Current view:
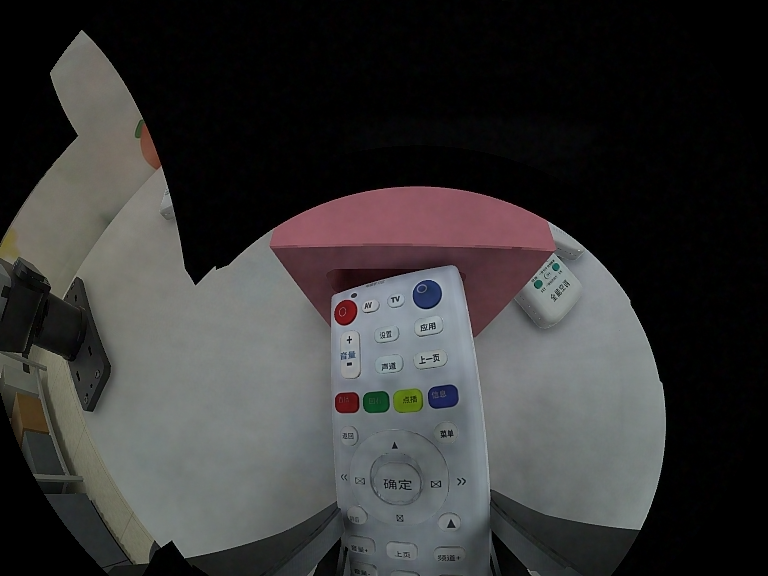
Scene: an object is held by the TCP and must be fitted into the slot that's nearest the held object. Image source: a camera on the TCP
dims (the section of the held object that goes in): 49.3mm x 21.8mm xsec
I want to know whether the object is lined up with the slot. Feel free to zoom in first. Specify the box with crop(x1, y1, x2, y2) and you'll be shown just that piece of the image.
crop(150, 116, 610, 576)
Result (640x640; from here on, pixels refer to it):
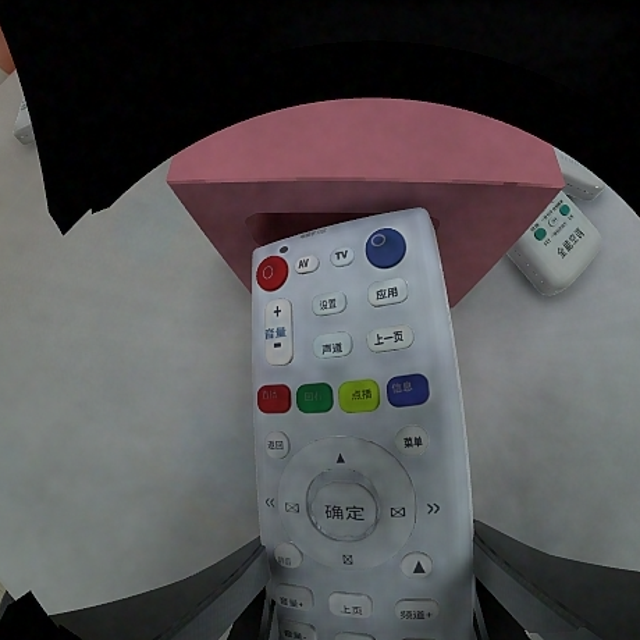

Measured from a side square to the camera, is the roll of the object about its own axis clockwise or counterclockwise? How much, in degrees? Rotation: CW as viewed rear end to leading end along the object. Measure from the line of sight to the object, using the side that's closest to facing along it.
counterclockwise, 19 degrees

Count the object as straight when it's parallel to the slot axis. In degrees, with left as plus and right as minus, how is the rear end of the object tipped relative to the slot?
-6°

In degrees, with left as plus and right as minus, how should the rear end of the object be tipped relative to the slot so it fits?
+6°

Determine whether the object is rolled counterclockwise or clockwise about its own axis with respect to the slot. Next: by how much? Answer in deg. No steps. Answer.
counterclockwise, 21 degrees

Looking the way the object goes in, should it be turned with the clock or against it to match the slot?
With it

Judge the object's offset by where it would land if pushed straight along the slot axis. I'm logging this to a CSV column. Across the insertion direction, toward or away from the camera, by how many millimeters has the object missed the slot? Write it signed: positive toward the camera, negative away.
2.9

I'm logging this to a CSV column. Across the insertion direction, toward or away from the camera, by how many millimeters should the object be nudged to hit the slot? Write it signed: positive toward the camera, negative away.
-2.9

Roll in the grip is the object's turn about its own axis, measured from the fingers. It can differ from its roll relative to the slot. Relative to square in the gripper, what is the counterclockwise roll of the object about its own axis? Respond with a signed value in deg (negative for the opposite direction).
+18
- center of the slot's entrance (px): [342, 234]
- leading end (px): [341, 234]
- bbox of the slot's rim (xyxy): [245, 212, 439, 252]
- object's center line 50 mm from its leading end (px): [357, 424]
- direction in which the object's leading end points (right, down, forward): [-0.06, -0.90, 0.44]
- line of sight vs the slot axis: 64 degrees
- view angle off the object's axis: 64 degrees
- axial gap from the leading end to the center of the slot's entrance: 1.6 mm
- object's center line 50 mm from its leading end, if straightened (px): [336, 425]
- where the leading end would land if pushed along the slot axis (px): [341, 229]
